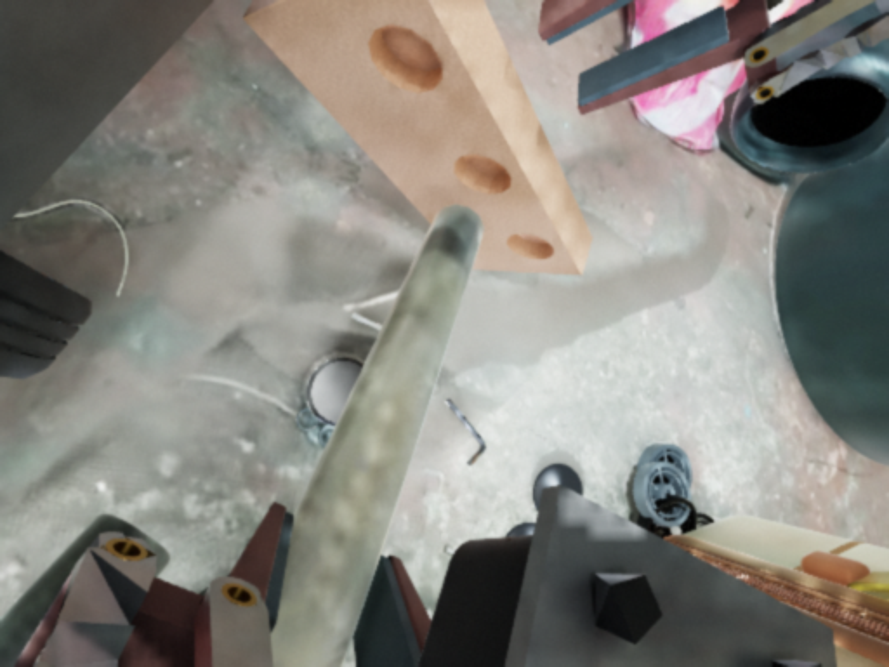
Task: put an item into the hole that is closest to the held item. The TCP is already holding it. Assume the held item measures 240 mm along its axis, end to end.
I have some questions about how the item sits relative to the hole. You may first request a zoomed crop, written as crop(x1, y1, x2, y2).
crop(290, 70, 590, 370)
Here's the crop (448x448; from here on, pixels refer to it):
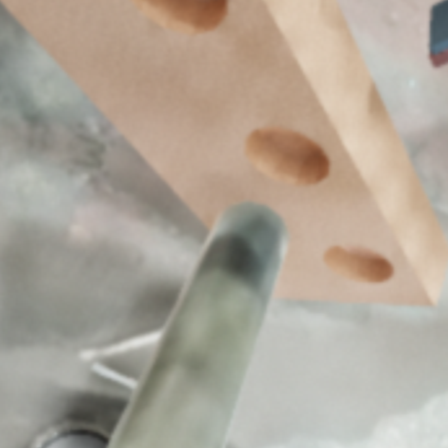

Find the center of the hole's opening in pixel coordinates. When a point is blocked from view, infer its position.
(286, 157)

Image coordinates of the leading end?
(253, 232)

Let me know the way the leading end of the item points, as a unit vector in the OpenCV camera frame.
[0.26, -0.71, 0.66]

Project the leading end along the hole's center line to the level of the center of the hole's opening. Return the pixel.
(280, 158)

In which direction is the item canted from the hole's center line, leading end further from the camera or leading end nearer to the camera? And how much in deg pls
further, 27°

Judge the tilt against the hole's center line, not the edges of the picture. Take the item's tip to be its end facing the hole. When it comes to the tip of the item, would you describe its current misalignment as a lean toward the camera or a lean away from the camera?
Away
